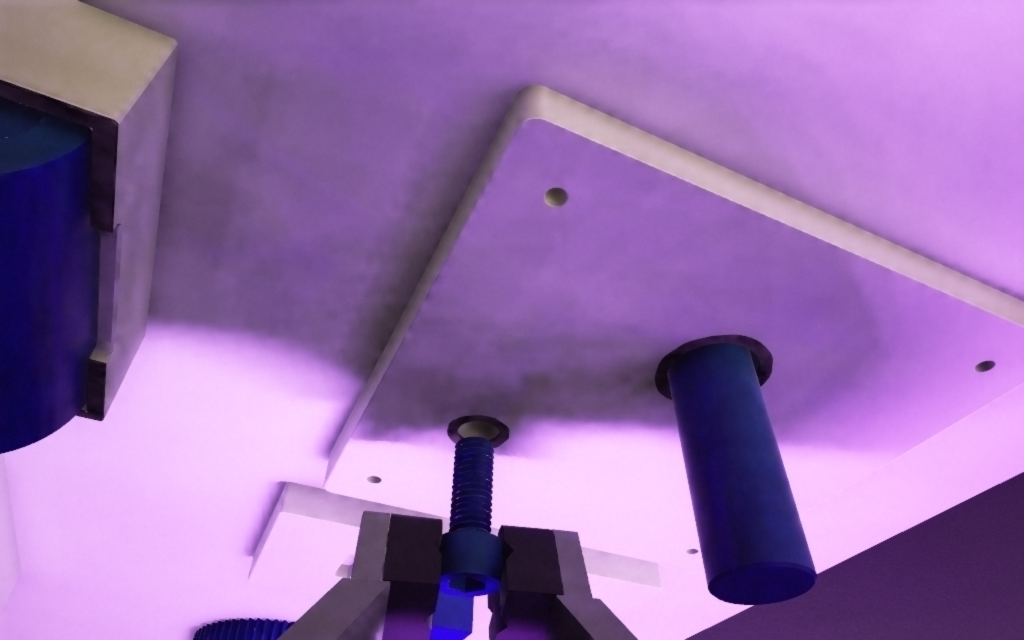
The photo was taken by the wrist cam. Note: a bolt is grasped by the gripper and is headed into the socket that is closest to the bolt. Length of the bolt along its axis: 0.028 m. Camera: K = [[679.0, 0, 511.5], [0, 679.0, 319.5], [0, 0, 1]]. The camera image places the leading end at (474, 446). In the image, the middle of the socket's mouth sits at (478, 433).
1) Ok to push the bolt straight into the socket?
Not yet. Tilt the bolt's tail end 2° to the near side, pivoting on its leading end. Move the bolt 1 mm right and 2 mm to the far side. Then guide it straight in.
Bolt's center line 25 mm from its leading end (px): (468, 568)
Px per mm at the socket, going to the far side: 2.6
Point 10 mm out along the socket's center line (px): (476, 475)
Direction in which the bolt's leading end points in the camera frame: [0.01, -0.76, 0.65]
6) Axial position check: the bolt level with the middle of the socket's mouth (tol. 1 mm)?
No
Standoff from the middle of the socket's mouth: 4 mm
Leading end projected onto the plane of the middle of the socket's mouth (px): (475, 428)
